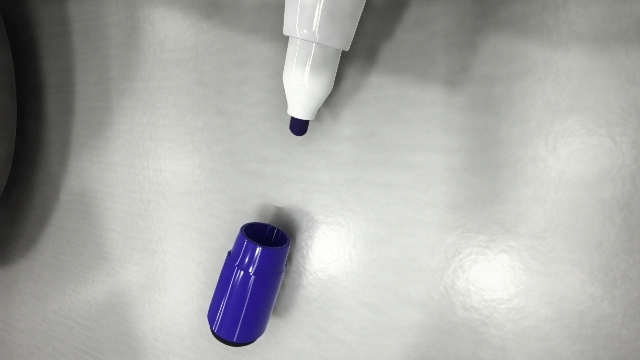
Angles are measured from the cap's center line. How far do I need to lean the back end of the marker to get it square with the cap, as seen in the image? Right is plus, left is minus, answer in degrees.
6°
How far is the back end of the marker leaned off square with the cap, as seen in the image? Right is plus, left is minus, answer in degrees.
-6°
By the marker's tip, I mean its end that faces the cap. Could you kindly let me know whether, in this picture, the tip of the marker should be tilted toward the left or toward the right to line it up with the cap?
The tip should be tilted toward the left.
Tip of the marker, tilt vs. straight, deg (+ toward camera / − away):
-9°
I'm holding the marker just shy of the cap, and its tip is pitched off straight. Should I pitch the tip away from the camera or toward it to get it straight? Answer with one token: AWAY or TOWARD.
TOWARD
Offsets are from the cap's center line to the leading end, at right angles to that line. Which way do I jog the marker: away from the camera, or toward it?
away
